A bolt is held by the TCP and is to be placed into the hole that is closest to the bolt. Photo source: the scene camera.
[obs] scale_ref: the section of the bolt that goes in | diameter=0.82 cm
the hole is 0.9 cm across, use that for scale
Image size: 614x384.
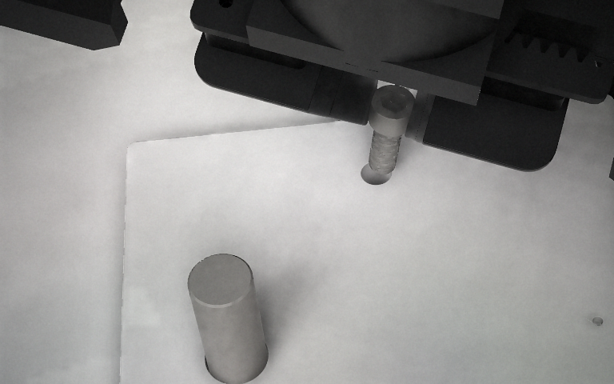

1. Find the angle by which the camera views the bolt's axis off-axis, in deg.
38°

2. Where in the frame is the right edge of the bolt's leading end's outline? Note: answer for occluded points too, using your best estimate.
(395, 163)

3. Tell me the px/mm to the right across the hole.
3.4

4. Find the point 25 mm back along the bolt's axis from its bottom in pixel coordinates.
(392, 108)

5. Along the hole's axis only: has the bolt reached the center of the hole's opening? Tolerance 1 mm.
Yes

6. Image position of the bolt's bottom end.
(382, 163)

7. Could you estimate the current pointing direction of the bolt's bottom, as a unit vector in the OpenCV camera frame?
[-0.07, 0.59, 0.80]

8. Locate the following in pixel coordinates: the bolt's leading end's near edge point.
(382, 174)

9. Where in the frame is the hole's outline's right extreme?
(391, 172)

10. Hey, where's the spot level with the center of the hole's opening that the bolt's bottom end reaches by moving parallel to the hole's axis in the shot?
(382, 164)

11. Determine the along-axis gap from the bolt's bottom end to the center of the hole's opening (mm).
0.6 mm

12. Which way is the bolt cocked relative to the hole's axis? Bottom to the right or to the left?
Left

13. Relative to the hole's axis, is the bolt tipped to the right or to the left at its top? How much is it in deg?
Right, 8°

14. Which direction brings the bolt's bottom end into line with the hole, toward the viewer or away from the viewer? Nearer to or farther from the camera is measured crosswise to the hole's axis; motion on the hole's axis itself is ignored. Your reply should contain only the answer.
Toward

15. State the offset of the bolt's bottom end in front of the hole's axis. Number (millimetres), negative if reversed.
-3.0

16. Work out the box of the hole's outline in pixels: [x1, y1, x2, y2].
[361, 161, 391, 184]

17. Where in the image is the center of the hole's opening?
(376, 172)

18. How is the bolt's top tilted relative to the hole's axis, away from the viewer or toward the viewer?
Toward
